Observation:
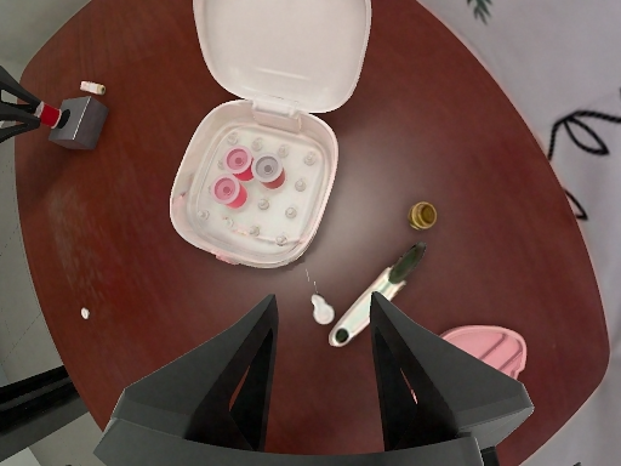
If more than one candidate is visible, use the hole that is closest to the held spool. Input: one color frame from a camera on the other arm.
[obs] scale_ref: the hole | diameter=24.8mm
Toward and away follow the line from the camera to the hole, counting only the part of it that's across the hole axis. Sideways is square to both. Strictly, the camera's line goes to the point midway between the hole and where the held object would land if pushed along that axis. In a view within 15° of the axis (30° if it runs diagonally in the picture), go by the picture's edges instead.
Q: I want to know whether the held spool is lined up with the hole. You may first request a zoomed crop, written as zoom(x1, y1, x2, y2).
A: zoom(0, 70, 130, 200)
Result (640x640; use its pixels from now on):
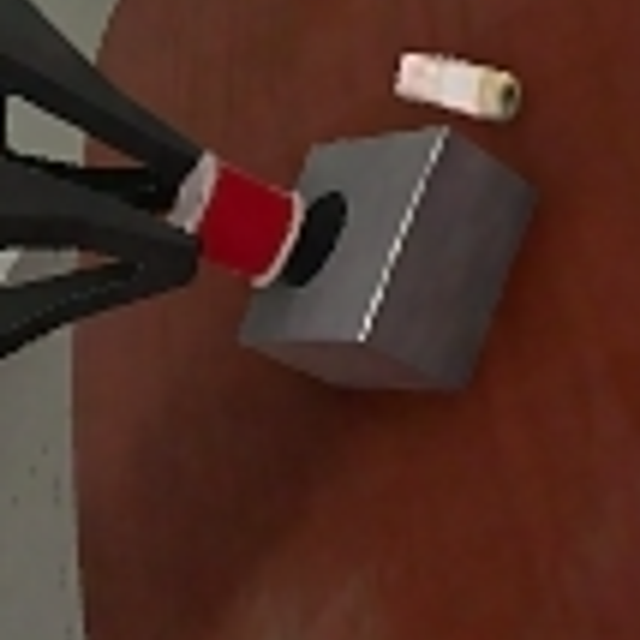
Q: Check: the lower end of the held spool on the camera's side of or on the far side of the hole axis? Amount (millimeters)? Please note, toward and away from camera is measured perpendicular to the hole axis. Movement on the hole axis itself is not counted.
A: Unclear from this view: probably between 4.0 mm to the camera's side and 10.0 mm to the far side. I'd look again from closer, or from another side.
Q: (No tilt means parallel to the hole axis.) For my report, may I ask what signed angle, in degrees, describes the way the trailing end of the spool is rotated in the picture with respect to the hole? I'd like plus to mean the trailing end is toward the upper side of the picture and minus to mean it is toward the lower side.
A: -4°
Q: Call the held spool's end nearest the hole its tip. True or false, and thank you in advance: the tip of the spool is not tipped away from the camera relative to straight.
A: True
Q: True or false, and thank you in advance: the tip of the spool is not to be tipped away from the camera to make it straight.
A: False
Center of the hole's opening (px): (313, 239)
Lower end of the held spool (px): (279, 240)
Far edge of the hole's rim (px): (294, 228)
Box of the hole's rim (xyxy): [281, 190, 346, 289]
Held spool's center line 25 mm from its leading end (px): (197, 204)
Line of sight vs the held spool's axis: 70°
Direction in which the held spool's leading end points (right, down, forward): [0.20, 0.07, 0.98]
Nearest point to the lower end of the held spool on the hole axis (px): (290, 226)
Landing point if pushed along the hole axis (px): (302, 252)
